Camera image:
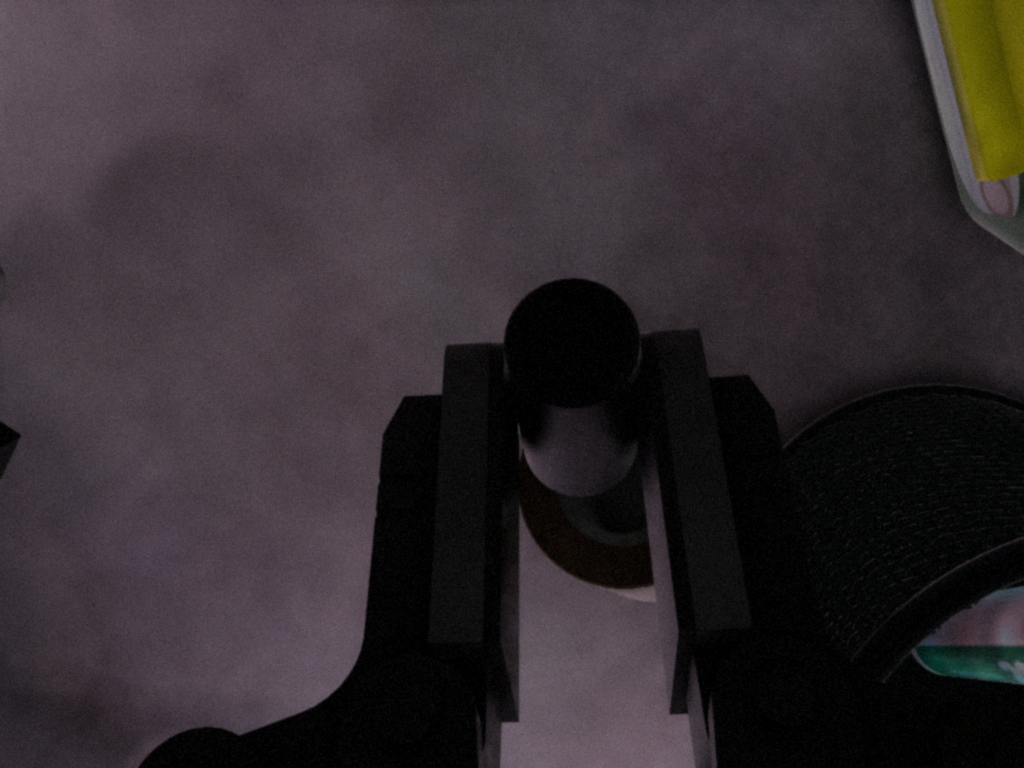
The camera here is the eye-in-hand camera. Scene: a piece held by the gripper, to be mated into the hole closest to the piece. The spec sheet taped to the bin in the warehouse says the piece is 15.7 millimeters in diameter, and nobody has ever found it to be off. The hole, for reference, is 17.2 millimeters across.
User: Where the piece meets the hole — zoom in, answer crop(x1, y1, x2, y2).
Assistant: crop(440, 210, 810, 580)
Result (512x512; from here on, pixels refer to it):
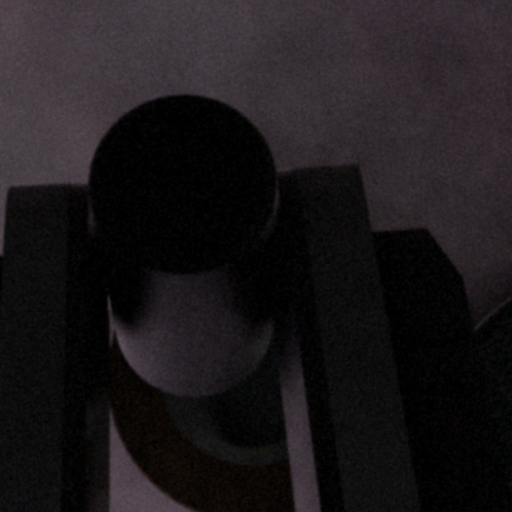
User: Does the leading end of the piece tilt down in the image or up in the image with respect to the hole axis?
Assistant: down
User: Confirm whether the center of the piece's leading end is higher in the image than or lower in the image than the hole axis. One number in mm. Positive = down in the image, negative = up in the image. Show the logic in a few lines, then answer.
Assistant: Leading end at (193, 319), hole at (251, 370)
Gap along the axis ≈ 21.4 mm
Pushed straight in, it lands at (228, 356)
Its miss has a component of 15.7 px up in the image
Scale that way ≈ 8.73 px/mm
Offset = 15.7 / 8.73 = 1.8 mm
=> -1.8
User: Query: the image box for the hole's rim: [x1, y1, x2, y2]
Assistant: [177, 296, 327, 446]
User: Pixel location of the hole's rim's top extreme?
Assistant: (249, 296)
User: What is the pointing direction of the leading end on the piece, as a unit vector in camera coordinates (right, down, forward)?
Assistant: [0.08, 0.28, 0.96]
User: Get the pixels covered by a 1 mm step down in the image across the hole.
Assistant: 8.8
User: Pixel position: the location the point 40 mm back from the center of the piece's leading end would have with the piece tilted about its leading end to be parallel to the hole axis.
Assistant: (94, 214)
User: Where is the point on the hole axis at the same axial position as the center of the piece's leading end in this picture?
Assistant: (220, 336)
